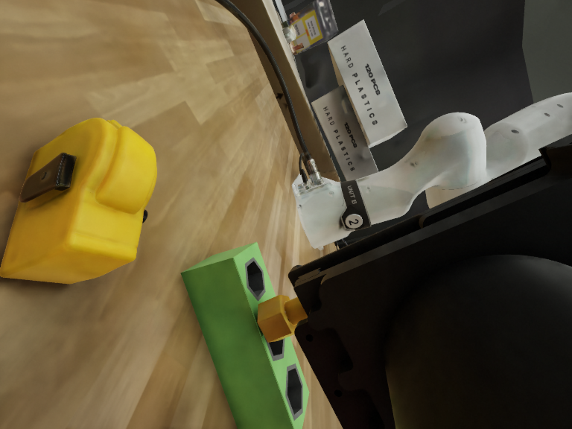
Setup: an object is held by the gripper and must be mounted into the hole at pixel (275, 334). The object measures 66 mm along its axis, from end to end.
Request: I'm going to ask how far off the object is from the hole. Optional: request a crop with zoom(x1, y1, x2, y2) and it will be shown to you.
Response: zoom(220, 260, 340, 380)
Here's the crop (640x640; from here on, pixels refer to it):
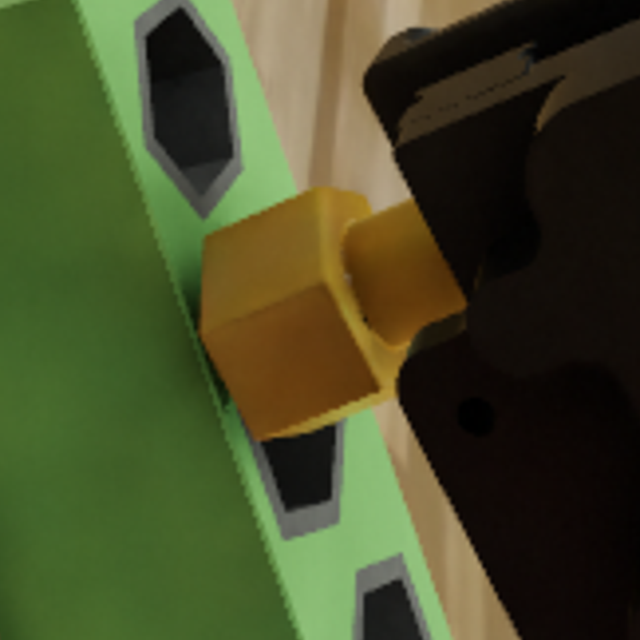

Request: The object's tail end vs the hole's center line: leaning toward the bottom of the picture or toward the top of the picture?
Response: Up

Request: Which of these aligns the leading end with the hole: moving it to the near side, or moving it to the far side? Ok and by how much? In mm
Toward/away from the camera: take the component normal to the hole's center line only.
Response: 20 mm to the far side

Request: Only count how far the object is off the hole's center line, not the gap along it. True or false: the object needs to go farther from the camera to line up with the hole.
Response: True

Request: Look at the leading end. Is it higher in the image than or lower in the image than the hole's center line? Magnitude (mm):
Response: 9 mm higher

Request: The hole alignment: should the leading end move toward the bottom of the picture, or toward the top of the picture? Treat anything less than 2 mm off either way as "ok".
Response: Down
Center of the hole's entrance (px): (296, 399)
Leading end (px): (253, 334)
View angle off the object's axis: 64 deg
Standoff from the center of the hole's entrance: 4 mm
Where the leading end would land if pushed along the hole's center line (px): (224, 340)
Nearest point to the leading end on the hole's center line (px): (323, 394)
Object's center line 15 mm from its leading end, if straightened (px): (358, 313)
